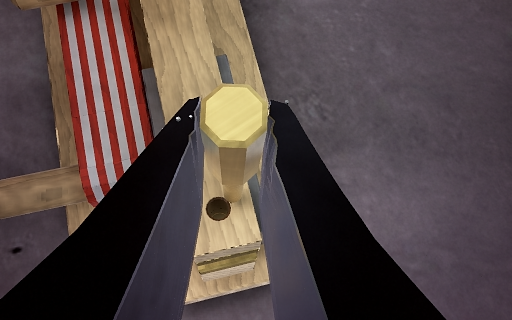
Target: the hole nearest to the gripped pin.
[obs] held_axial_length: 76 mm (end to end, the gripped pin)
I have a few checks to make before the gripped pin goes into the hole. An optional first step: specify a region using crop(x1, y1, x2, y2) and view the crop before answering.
crop(180, 150, 280, 250)
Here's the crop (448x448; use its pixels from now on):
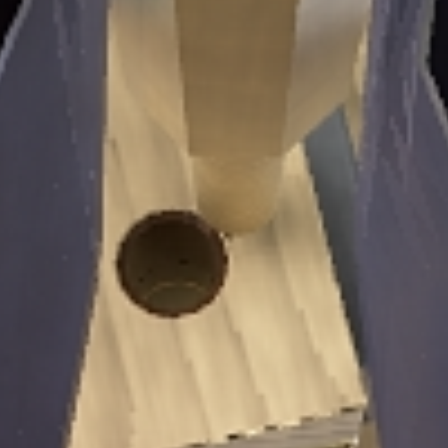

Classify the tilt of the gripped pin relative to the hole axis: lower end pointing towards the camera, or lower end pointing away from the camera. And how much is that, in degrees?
away, 6 degrees

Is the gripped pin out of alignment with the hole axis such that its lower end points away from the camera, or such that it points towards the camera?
away

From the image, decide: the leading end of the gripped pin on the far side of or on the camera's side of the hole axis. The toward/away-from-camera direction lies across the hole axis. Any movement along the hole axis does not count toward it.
far side

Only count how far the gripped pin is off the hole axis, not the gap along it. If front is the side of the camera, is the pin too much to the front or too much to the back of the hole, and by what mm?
Too much to the back, 4.4 mm.

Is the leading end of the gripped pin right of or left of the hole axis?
right

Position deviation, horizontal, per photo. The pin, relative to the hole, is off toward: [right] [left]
Right

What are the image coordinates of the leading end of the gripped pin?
(237, 196)

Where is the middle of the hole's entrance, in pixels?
(172, 262)

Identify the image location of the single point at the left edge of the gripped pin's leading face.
(194, 198)

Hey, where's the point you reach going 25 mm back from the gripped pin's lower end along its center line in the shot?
(238, 121)

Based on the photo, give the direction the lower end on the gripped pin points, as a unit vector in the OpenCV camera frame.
[-0.05, 0.24, 0.97]

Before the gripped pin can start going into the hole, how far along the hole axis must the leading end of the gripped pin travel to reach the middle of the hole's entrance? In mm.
Can't tell exactly from nearly end-on: probably 0 to 11 mm. A side view would settle it.

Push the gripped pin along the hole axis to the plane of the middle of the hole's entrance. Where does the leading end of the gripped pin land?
(237, 199)
